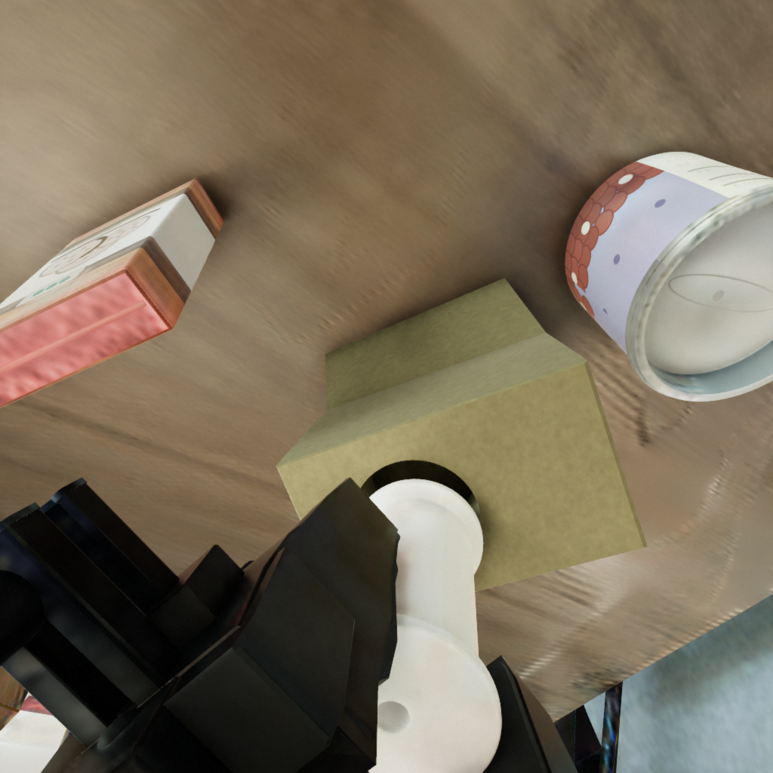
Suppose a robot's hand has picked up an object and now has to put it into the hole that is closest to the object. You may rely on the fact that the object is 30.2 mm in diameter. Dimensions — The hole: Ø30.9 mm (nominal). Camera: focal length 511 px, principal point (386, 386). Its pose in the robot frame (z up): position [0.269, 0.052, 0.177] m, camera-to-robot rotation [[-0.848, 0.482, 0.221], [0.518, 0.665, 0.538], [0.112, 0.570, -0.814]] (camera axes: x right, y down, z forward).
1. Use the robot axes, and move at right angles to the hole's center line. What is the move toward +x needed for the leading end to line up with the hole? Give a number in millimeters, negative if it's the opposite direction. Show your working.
Move to the right ≈ -1.0 mm, along [-0.79, 0.55, 0.27]
Move away from the viewer ≈ -2.8 mm, along [0.62, 0.71, 0.35]
x: -1.0 × -0.79 + -2.8 × 0.62 = -0.9 mm
Answer: -0.9
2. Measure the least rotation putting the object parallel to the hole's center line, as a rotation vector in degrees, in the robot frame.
[0, 0, 0]
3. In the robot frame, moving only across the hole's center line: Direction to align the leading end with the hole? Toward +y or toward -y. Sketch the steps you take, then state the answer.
Move to the right ≈ -1.0 mm, along [-0.79, 0.55, 0.27]
Move away from the viewer ≈ -2.8 mm, along [0.62, 0.71, 0.35]
y: -1.0 × 0.55 + -2.8 × 0.71 = -2.5 mm
Answer: -y
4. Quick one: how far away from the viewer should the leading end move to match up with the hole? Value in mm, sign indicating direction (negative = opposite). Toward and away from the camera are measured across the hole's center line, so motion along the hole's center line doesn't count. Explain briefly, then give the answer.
Leading end at (417, 538), hole at (415, 520)
Gap along the axis ≈ 3.2 mm
Pushed straight in, it lands at (418, 531)
Its miss has a component of 10.5 px away from the viewer
Scale that way ≈ 3.78 px/mm
Offset = 10.5 / 3.78 = 2.8 mm
Answer: -2.8
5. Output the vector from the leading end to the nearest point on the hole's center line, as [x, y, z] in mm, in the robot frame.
[-0.9, -2.5, -1.2]
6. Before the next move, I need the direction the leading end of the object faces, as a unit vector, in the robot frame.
[0.00, 0.44, -0.90]
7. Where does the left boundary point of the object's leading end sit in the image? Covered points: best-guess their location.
(354, 527)
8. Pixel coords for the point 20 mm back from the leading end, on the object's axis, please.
(410, 589)
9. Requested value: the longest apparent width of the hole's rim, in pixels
129
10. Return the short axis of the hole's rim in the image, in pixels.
117
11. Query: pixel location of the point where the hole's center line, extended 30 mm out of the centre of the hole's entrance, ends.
(403, 597)
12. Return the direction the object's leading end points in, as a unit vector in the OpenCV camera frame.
[0.13, -0.22, 0.97]
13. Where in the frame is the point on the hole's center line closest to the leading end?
(414, 527)
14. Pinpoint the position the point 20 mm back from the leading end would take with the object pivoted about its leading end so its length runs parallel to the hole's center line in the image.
(410, 589)
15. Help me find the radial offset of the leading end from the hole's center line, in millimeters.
3.0
